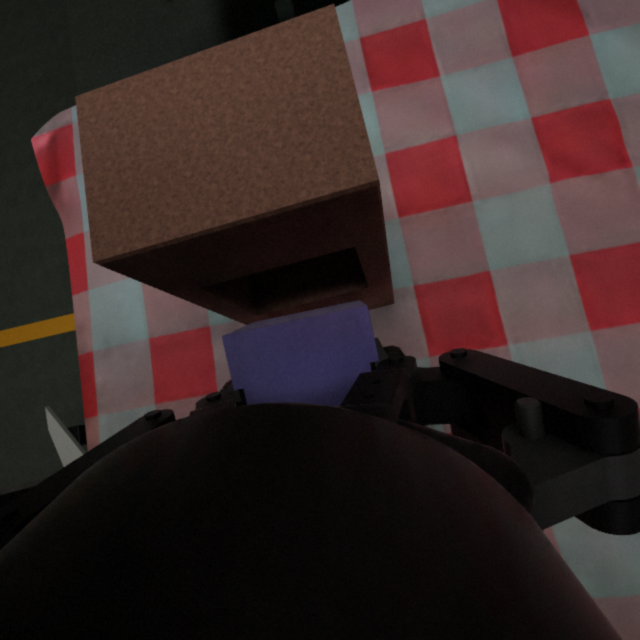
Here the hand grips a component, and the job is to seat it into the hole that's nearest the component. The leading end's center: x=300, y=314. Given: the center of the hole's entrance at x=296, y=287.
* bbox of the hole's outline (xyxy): [200, 246, 369, 315]
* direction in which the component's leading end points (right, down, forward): [-0.21, -0.98, -0.06]
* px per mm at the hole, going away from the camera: 0.7
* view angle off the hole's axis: 74°
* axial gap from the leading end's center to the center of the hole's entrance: 10 mm
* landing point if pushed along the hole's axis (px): x=295, y=290
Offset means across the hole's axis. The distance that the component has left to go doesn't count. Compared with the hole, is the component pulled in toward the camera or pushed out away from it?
Pushed out
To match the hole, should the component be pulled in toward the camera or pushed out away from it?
Pulled in
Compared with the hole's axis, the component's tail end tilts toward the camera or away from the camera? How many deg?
15° away
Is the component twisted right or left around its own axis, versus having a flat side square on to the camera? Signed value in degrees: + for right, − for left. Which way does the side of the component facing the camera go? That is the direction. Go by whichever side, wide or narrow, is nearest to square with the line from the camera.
-6
